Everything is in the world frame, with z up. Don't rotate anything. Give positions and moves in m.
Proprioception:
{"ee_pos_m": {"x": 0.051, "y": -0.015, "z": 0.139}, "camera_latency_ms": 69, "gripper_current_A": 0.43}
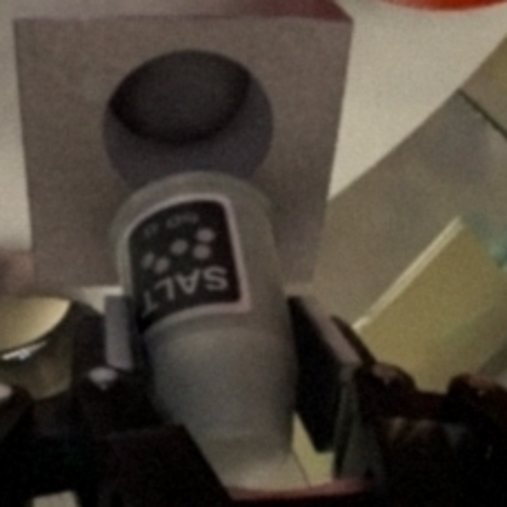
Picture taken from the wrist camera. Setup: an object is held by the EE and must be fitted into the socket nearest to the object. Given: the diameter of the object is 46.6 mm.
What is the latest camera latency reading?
69 ms

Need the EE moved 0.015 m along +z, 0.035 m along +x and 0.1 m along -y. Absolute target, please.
{"x": 0.086, "y": -0.115, "z": 0.154}
